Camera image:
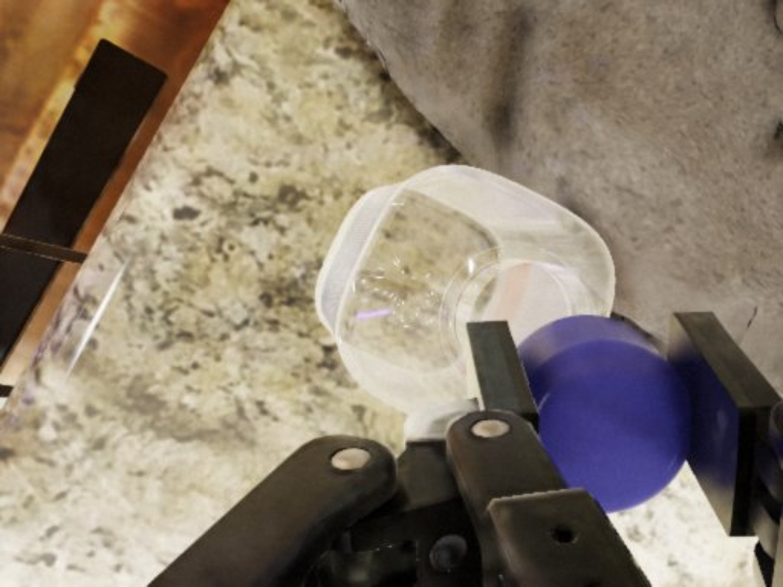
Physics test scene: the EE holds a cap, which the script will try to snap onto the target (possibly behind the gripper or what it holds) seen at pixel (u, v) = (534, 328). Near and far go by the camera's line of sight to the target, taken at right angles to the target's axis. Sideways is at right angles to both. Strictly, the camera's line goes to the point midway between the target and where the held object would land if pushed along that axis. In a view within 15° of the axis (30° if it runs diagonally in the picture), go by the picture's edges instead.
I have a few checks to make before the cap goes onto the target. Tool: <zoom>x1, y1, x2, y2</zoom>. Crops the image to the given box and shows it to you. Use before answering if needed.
<zoom>250, 147, 690, 587</zoom>
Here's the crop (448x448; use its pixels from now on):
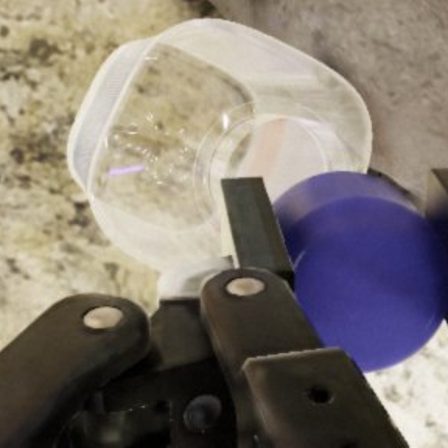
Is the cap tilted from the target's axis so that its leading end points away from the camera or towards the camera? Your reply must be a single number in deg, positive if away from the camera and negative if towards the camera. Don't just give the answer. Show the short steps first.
Leading end at (338, 254)
20 mm back along its center line: (364, 295)
If it were straight, that would be at (379, 277)
The difference has a component of 4.9 px towards the camera
At about 5.94 px/mm, that's 4.9 / 5.94 = 0.8 mm
Its rear end leans asin(0.8 / 20) = 2° that way, so its leading end points away from the camera
Answer: 2
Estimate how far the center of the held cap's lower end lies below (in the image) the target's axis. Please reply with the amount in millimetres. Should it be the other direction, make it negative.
7.7
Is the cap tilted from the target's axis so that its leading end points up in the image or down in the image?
Up
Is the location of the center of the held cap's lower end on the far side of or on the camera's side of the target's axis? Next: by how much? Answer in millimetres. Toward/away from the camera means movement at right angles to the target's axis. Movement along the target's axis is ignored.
Far side, 11.1 mm
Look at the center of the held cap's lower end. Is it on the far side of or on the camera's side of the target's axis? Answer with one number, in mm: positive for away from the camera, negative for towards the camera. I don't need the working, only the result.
11.1
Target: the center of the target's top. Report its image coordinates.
(290, 184)
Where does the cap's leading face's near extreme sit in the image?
(262, 217)
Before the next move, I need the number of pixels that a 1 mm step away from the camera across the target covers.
5.1
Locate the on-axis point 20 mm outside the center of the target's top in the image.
(323, 197)
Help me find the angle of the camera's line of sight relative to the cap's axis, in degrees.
22 degrees
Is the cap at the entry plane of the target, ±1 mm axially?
No
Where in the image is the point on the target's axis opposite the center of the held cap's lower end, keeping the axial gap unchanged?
(303, 190)
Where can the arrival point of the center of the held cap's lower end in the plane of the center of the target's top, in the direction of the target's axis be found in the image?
(323, 246)
